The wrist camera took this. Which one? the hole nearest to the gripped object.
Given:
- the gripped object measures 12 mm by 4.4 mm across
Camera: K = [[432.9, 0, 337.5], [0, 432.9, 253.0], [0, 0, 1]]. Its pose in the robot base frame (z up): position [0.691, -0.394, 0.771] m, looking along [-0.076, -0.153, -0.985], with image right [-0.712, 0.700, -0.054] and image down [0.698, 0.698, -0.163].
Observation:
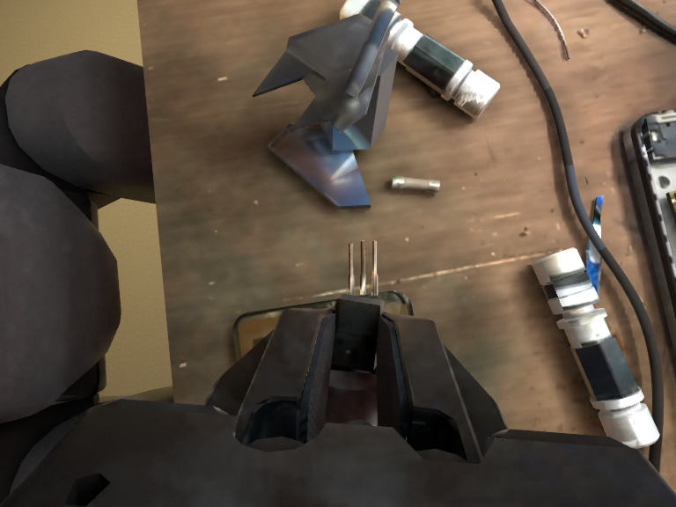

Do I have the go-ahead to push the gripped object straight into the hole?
Not yet. Roll the gripped object 13° counterclockwise, as seen from its tail end. Then slide it straight in.

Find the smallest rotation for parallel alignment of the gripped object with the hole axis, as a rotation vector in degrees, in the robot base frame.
[0, 0, 0]

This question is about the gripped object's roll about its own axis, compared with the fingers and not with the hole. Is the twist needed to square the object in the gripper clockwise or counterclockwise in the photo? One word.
counterclockwise

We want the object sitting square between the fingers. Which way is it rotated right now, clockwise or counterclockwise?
Right now it's rotated clockwise, by 14°.

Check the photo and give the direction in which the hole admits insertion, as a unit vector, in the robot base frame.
[0.71, 0.61, -0.36]

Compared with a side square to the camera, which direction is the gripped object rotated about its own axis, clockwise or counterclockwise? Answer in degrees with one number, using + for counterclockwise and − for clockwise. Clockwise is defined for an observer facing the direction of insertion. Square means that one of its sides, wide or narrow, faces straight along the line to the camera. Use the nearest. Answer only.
-13

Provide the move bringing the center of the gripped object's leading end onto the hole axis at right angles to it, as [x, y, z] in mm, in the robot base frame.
[0.2, -0.1, 0.2]
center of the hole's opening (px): (351,367)
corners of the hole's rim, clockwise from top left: (327,360), (376,364), (376,374), (325,369)
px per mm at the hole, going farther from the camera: 1.8
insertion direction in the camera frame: [-0.06, 0.98, 0.20]
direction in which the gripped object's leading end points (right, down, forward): [-0.07, 0.98, 0.20]

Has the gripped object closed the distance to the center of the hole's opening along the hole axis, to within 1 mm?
yes
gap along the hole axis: 0.7 mm
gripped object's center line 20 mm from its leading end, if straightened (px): (358,287)
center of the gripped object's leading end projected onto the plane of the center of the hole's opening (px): (352,366)
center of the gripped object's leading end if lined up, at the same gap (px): (351,364)
